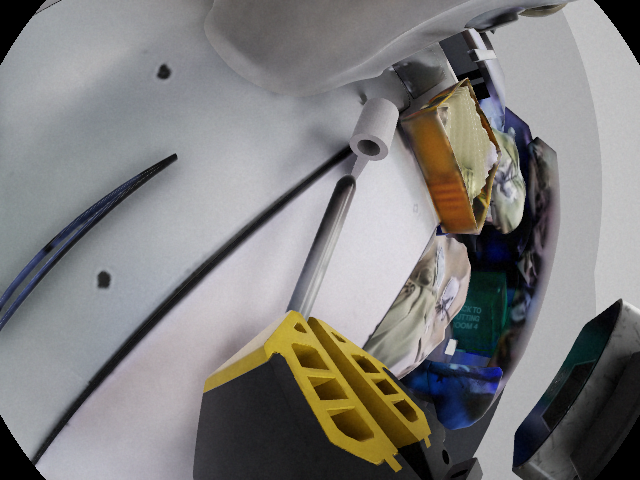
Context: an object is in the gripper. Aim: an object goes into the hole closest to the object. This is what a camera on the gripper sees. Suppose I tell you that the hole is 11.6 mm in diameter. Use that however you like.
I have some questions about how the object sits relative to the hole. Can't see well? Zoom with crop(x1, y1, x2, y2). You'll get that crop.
crop(270, 110, 410, 250)
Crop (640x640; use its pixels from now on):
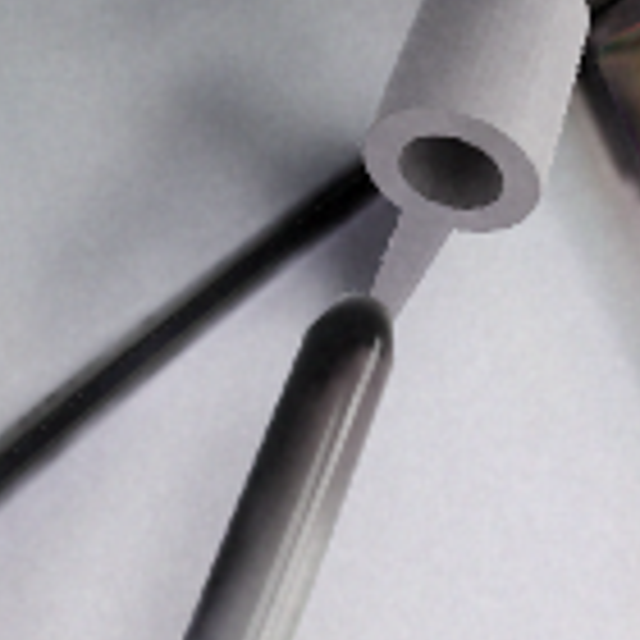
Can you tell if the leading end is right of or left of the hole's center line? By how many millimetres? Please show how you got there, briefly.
Leading end at [364, 309], hole at [450, 173]
Gap along the axis ≈ 17.8 mm
Pushed straight in, it lands at [411, 182]
Its miss has a component of 34.3 px left
Scale that way ≈ 9.34 px/mm
Offset = 34.3 / 9.34 = 3.7 mm
Final answer: Left, 3.7 mm
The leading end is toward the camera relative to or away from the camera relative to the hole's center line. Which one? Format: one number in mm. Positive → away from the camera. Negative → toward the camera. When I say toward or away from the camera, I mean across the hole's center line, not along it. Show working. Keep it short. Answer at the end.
Leading end at [364, 309], hole at [450, 173]
Gap along the axis ≈ 17.8 mm
Pushed straight in, it lands at [411, 182]
Its miss has a component of 21.6 px away from the camera
Scale that way ≈ 5.77 px/mm
Offset = 21.6 / 5.77 = 3.7 mm
Final answer: 3.7
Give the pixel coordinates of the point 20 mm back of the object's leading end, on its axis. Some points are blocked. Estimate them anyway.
[299, 480]
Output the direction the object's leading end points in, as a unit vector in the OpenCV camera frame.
[0.35, -0.90, 0.26]
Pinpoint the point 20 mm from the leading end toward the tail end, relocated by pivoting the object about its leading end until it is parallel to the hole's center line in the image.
[300, 479]
